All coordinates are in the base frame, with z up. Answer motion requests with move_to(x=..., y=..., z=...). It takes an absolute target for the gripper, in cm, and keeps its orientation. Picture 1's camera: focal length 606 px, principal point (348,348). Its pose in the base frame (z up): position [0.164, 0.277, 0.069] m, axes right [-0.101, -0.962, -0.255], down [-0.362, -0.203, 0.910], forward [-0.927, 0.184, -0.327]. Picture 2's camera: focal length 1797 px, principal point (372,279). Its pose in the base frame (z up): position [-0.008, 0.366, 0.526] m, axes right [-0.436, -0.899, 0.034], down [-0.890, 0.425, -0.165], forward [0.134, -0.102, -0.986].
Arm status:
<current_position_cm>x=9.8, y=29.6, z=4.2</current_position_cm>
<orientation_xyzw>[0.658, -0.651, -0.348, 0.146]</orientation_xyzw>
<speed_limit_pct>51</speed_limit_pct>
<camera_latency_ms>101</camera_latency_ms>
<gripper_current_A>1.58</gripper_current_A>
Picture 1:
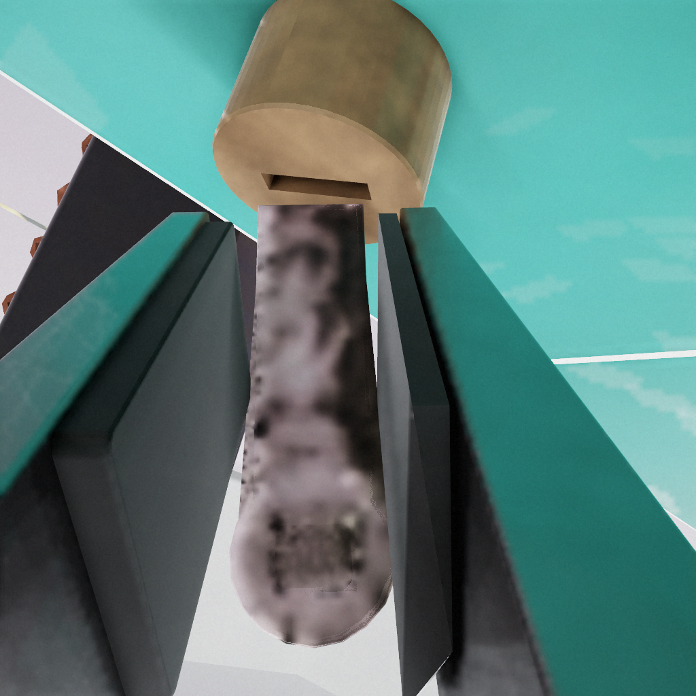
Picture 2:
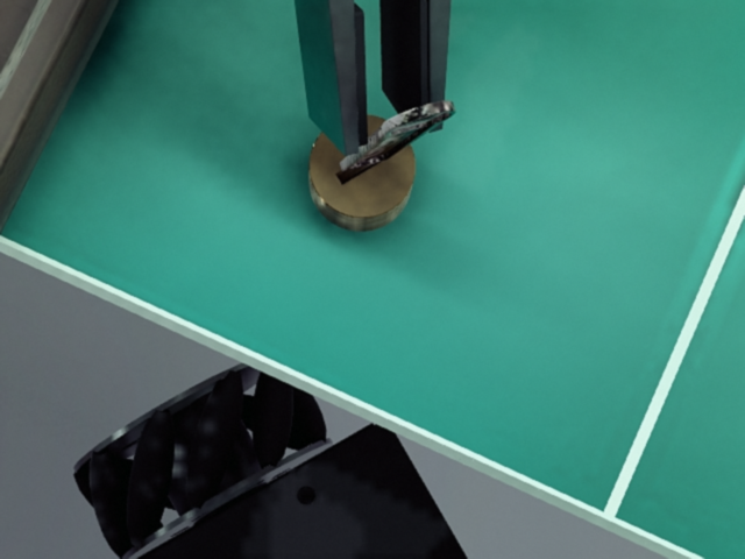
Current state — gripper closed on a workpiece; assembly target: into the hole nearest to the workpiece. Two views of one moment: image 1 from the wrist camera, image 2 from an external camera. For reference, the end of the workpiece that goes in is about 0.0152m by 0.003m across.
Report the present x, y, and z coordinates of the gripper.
x=9.8, y=29.6, z=4.2

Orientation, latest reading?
[0.658, -0.651, -0.348, 0.146]
